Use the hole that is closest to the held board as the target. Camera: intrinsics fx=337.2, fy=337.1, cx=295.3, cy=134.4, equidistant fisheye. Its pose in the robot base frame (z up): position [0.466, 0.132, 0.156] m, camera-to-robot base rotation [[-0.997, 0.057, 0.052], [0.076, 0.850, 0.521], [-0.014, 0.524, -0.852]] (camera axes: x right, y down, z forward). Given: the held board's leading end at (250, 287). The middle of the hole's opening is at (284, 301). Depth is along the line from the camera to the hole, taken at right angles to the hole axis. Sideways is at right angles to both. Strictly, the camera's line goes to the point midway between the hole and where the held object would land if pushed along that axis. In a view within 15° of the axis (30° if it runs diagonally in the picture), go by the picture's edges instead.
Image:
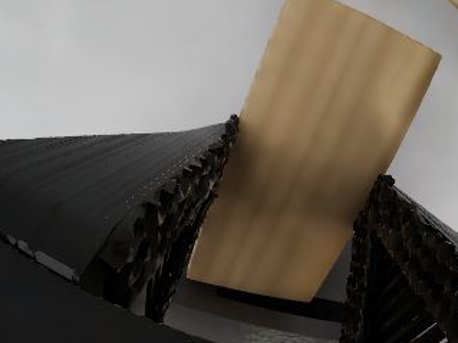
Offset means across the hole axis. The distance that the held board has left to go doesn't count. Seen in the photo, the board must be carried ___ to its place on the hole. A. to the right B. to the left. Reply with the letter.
A

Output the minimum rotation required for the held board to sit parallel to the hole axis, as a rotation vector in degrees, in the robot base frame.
[-12, 6, 0]

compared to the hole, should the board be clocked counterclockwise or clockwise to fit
clockwise

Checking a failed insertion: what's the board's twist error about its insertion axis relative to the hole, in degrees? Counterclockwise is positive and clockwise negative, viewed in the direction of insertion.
5°

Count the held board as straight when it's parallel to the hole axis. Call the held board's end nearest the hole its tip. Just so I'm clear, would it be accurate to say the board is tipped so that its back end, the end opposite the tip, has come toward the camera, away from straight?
No

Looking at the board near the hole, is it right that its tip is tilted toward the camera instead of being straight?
Yes

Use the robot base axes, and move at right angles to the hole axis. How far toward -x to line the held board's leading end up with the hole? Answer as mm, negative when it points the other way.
12.6

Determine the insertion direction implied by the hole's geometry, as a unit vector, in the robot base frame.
[0.45, 0.89, 0.00]

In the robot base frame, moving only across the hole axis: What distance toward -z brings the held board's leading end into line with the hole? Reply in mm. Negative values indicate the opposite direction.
-1.4

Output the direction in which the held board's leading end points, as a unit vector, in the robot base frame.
[0.44, 0.87, 0.23]

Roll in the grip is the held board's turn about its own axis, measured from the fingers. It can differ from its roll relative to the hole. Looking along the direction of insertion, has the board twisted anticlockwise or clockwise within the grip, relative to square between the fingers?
anticlockwise

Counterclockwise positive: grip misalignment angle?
+9°

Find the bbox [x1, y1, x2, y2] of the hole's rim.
[215, 273, 345, 323]

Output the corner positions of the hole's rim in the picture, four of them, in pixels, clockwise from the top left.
(220, 273), (343, 302), (345, 323), (215, 295)

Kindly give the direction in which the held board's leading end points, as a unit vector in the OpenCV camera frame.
[-0.38, 0.88, 0.28]

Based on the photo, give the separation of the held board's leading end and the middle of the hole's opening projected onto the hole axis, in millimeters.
1.6 mm

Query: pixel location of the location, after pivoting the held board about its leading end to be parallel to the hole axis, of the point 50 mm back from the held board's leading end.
(305, 196)

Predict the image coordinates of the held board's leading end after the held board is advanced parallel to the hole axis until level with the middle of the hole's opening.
(248, 289)
